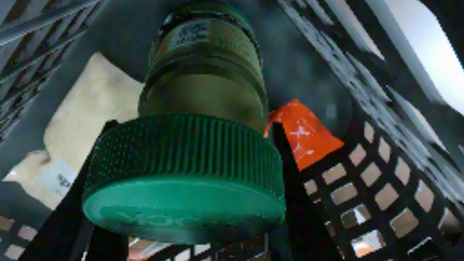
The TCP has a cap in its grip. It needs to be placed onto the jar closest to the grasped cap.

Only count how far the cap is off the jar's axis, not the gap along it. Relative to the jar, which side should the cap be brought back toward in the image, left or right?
Right
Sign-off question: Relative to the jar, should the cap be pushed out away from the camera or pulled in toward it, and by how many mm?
Out away from the camera, 7.3 mm
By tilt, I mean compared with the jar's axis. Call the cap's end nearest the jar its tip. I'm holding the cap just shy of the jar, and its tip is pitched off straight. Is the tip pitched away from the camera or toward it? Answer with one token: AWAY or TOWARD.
TOWARD
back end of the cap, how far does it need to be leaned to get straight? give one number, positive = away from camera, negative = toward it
-17°
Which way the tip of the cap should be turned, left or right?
It should be turned to the right.
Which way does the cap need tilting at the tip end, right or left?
Right
